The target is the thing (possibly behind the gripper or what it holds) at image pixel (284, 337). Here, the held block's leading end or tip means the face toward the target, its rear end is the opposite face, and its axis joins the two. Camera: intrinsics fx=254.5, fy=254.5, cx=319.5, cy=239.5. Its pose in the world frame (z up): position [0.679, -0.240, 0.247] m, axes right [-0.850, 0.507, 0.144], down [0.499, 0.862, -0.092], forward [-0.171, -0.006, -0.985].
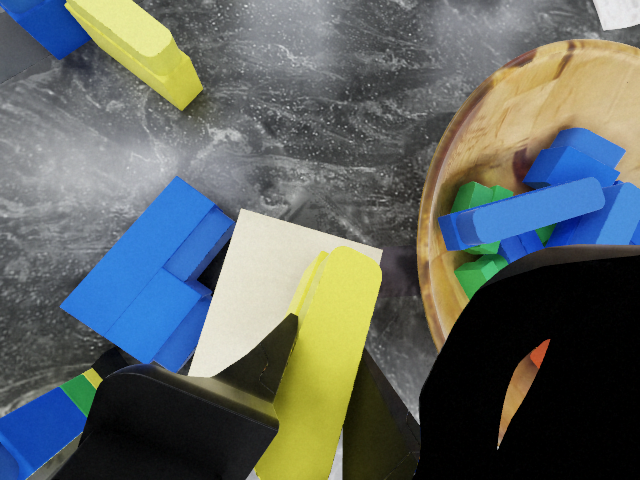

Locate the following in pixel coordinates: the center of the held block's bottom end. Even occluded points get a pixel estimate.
(299, 348)
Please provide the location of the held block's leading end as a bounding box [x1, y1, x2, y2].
[234, 269, 346, 454]
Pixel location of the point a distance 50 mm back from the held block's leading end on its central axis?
(324, 346)
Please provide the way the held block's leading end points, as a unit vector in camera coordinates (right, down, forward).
[-0.29, 0.39, 0.87]
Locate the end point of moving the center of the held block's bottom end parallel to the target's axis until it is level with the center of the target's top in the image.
(296, 336)
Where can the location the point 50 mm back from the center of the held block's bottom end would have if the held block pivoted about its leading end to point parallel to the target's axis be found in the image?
(306, 389)
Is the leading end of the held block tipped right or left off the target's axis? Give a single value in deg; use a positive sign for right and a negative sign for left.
-11
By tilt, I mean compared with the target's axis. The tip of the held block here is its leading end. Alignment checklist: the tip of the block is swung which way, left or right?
left
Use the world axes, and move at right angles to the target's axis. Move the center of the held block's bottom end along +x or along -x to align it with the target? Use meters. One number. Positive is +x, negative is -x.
0.0077
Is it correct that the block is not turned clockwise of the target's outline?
No
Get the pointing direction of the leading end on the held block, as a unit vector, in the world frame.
[0.29, 0.18, -0.94]
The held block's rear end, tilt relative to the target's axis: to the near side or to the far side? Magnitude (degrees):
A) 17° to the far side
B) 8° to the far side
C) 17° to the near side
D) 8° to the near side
C
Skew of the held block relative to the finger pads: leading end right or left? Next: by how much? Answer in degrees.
Right, 1°
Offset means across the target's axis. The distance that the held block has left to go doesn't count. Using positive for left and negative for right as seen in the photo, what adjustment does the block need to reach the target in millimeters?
+8.4 mm
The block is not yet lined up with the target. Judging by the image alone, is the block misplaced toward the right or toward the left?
Toward the right
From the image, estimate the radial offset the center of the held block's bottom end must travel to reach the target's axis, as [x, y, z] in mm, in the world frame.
[7.7, -3.4, 0.0]
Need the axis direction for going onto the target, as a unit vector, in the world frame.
[0.00, 0.00, -1.00]
